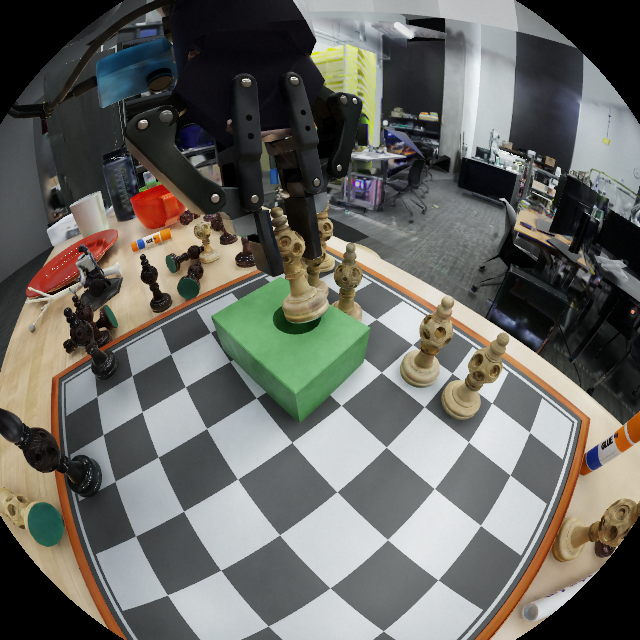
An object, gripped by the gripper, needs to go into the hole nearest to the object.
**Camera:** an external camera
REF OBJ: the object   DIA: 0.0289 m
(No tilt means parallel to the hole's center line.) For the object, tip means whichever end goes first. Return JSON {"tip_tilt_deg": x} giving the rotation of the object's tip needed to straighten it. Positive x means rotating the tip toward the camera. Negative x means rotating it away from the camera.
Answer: {"tip_tilt_deg": -14}
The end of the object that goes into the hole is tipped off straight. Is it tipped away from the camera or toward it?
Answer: toward
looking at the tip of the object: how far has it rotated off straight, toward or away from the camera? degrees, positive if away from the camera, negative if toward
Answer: -14°
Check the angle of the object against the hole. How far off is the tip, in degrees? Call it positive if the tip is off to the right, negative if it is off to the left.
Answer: +14°
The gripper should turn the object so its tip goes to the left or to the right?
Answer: So the tip goes to the left.
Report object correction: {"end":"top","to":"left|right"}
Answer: {"end":"top","to":"right"}
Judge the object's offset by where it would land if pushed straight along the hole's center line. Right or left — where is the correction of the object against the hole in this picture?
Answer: Left
